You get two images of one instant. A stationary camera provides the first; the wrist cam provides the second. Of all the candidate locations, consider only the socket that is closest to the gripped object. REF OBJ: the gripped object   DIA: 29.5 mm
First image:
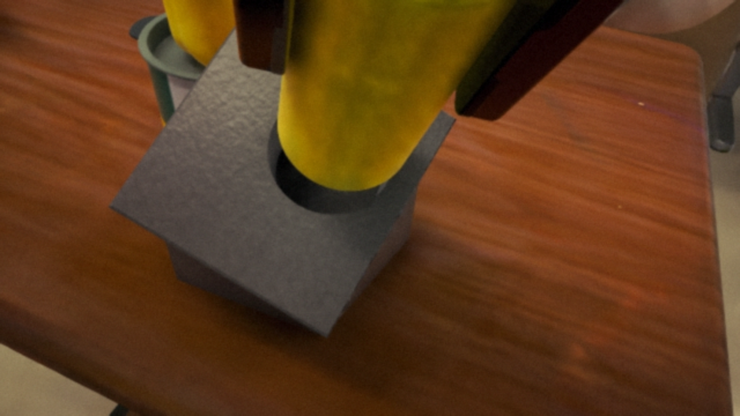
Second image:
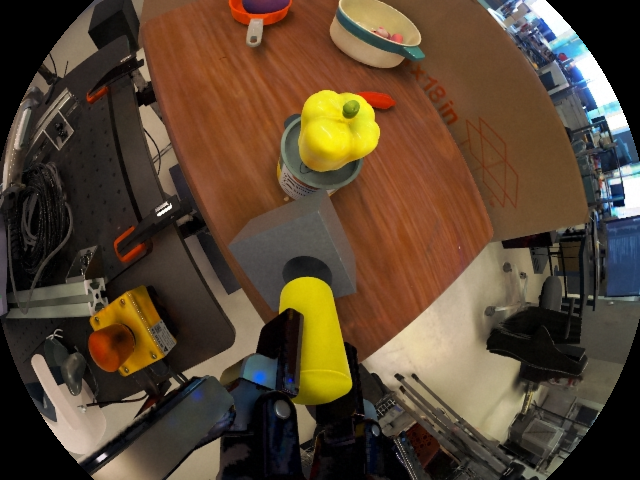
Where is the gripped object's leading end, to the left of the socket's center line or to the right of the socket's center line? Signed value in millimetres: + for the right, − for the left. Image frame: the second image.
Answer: 2.6
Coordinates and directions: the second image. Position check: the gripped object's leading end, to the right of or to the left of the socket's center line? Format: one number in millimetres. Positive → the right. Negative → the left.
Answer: 2.6
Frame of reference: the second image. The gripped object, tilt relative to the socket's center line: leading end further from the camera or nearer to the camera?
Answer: further
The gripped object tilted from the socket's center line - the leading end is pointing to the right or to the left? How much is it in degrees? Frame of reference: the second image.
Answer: 10.1° left
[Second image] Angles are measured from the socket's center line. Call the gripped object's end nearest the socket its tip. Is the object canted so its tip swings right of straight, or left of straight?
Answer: Left
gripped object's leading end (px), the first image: (346, 128)
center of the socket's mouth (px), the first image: (331, 151)
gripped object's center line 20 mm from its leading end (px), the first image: (365, 78)
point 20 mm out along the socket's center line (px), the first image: (335, 129)
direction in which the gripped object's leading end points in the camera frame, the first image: [-0.21, 0.31, 0.93]
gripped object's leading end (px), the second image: (306, 297)
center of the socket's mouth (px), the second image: (307, 277)
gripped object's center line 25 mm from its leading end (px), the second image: (308, 329)
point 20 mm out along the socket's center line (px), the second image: (301, 299)
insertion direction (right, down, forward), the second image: [0.11, -0.49, 0.87]
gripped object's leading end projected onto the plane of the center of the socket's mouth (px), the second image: (311, 278)
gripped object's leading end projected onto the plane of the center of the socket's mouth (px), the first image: (341, 147)
